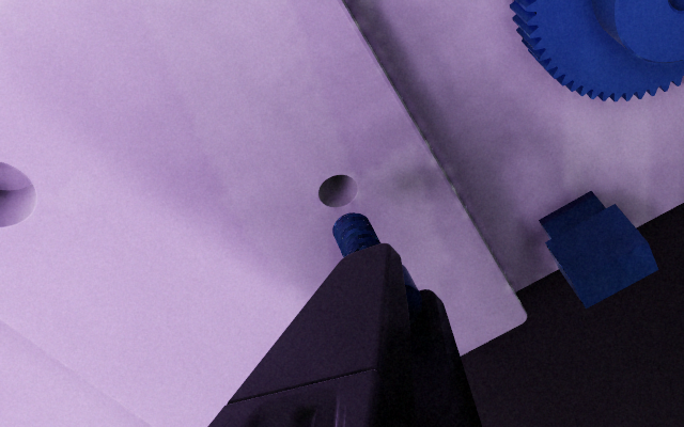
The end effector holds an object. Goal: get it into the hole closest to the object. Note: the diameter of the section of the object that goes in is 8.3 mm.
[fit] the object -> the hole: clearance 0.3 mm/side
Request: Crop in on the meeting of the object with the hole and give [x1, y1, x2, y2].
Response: [290, 170, 400, 280]
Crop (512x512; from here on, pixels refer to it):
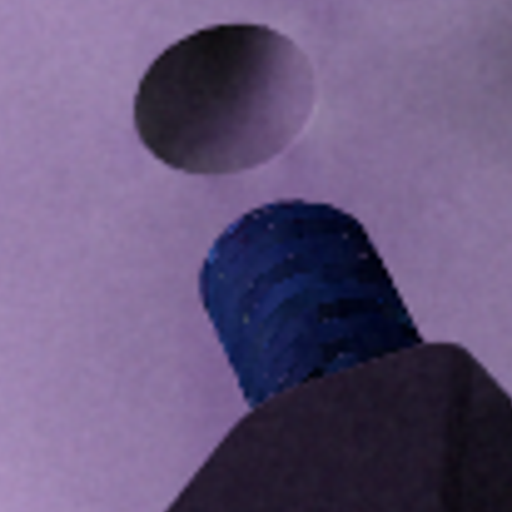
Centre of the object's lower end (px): (284, 268)
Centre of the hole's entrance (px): (226, 102)
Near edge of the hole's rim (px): (202, 32)
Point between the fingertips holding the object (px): (447, 487)
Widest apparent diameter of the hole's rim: 182 px
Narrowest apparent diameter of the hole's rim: 144 px
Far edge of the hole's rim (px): (250, 170)
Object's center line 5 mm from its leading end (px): (313, 328)
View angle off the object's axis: 37 degrees
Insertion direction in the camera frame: [-0.20, -0.60, 0.77]
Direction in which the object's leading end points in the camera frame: [-0.25, -0.52, 0.82]
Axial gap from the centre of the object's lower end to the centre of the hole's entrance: 13.3 mm
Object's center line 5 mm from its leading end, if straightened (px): (308, 336)
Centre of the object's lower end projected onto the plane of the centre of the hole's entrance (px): (227, 103)
